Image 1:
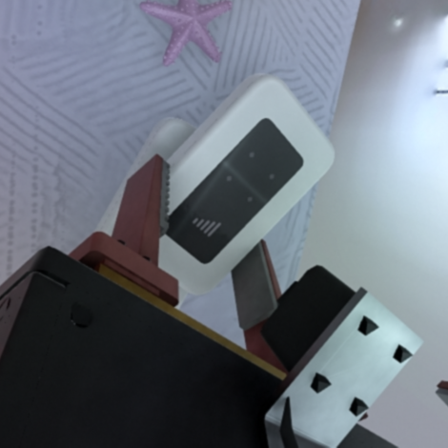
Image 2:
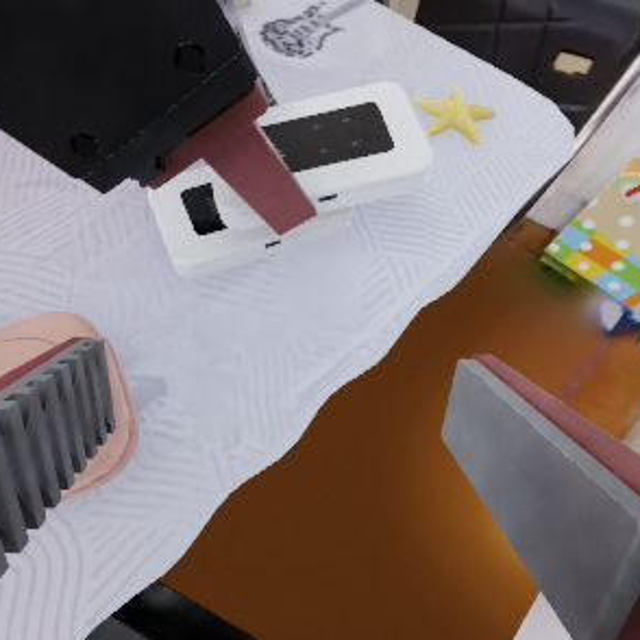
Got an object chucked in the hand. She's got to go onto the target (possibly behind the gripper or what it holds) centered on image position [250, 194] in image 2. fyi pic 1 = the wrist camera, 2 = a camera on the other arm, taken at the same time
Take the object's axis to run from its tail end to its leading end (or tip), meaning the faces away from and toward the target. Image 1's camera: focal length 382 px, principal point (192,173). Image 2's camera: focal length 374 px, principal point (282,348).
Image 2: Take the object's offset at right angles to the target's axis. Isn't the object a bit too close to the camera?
No
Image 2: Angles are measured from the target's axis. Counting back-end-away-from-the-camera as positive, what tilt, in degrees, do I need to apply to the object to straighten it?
3 degrees
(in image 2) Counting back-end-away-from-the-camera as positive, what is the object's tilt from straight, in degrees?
-3 degrees
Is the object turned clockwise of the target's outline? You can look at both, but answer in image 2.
Yes.
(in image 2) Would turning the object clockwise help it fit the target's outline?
No.
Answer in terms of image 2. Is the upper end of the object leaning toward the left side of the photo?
Yes
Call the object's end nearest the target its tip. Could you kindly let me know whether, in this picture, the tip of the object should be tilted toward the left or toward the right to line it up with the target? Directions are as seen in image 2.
The tip should be tilted toward the left.
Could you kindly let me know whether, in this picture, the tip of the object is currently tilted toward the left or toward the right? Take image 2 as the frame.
The tip is tilted toward the right.
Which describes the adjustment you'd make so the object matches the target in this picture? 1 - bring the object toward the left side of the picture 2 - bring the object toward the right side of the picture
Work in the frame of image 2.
1
